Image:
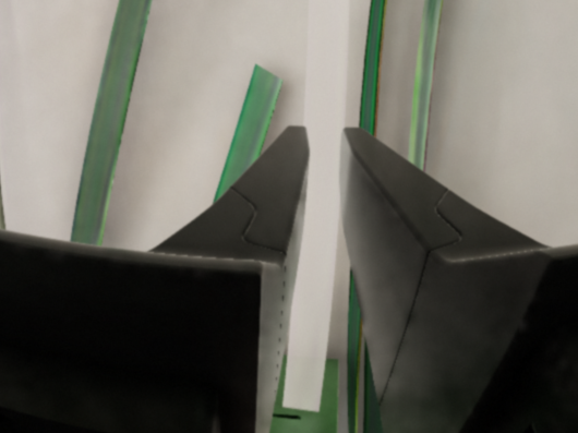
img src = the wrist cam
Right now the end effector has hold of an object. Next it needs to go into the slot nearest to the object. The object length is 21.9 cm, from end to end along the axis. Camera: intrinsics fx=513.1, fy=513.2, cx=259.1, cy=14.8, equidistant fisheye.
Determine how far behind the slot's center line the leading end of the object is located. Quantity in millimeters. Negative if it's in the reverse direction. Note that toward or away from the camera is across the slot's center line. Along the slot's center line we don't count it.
2
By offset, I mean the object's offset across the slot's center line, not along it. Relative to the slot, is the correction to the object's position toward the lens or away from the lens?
Toward the lens
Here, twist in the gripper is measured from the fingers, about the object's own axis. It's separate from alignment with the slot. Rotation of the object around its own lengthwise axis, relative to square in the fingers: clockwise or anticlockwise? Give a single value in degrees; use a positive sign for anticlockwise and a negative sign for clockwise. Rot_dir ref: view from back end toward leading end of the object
-13.0
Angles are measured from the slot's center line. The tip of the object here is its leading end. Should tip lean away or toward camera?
toward
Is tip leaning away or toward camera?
away
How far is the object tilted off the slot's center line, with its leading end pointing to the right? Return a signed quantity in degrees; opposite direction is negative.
-0.8
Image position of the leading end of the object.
x=300, y=409
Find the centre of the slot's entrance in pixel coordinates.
x=279, y=415
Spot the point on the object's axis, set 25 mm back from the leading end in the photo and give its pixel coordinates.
x=312, y=324
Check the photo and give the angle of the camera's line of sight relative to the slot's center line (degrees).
54.7
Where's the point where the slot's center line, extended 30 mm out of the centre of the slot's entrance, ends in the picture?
x=289, y=309
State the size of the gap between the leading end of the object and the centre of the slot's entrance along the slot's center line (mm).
1
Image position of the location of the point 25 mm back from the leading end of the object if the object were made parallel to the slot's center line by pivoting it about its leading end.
x=310, y=323
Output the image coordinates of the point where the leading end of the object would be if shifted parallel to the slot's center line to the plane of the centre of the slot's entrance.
x=300, y=411
